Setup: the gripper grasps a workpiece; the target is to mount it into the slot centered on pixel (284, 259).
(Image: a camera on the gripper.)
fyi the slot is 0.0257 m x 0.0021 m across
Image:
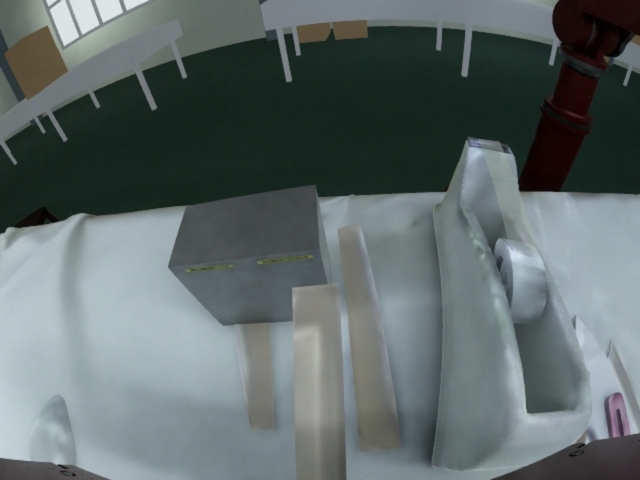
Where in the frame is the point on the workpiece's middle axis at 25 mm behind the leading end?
[317, 329]

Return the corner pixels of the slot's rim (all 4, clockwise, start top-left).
[261, 261], [307, 255], [307, 258], [262, 263]

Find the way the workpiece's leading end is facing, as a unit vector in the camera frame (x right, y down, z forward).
[-0.05, -0.84, 0.54]

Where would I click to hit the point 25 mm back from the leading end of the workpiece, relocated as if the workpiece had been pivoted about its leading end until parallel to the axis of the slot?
[317, 327]

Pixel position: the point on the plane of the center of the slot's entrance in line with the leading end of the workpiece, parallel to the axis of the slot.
[314, 263]

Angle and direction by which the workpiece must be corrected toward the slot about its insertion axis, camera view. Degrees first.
5° counterclockwise

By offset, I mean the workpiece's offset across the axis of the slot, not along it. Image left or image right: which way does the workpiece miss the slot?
Image right

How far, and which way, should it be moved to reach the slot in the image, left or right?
16.4 mm left

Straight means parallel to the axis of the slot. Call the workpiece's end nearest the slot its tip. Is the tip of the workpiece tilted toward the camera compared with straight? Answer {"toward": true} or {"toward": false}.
{"toward": true}

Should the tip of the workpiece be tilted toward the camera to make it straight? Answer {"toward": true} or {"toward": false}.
{"toward": false}

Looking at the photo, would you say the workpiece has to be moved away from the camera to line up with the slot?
No

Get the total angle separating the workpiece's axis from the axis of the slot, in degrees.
6

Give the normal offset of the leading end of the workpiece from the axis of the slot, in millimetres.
16.9
